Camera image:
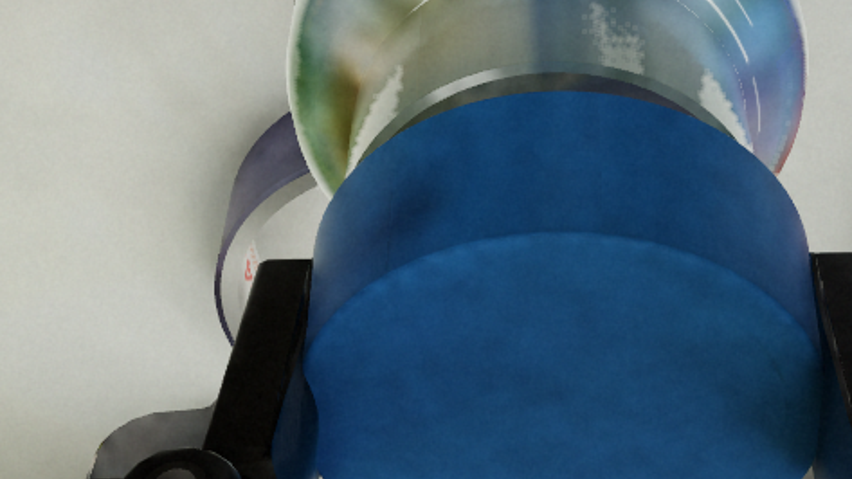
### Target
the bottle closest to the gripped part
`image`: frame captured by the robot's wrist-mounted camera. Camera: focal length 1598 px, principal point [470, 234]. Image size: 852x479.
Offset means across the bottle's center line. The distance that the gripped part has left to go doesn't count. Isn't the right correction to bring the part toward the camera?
Yes

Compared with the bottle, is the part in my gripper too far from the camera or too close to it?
It's too far from the camera.

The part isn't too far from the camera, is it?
Yes, it is.

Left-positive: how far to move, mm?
0.7 mm

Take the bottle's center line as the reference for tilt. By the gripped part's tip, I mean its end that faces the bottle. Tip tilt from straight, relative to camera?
3° toward the camera.

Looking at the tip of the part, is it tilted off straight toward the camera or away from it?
Toward

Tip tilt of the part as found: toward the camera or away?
As found, the tip is tilted 3° toward the camera.
